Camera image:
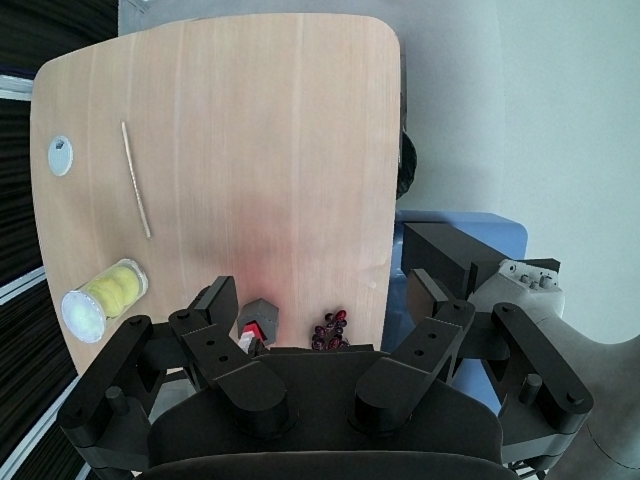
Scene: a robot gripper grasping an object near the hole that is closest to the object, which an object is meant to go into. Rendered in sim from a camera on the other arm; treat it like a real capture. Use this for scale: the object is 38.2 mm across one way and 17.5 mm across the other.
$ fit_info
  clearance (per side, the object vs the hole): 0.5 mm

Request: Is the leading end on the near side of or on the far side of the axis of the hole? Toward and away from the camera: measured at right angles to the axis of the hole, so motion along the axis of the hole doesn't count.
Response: near side
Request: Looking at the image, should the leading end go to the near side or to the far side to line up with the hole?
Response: far side
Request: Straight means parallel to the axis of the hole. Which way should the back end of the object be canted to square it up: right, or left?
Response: It should be canted right.
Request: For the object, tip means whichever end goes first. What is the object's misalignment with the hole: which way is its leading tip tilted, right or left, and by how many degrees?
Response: Right, 3 degrees
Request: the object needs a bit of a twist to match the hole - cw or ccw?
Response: ccw
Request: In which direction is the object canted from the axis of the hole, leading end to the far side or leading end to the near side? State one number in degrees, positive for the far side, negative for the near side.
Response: 3
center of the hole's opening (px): (256, 331)
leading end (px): (255, 335)
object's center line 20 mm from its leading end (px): (252, 342)
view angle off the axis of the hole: 34°
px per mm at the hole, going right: 0.7
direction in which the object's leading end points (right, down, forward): [0.00, -0.20, 0.98]
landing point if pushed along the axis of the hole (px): (256, 330)
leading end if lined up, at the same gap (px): (254, 337)
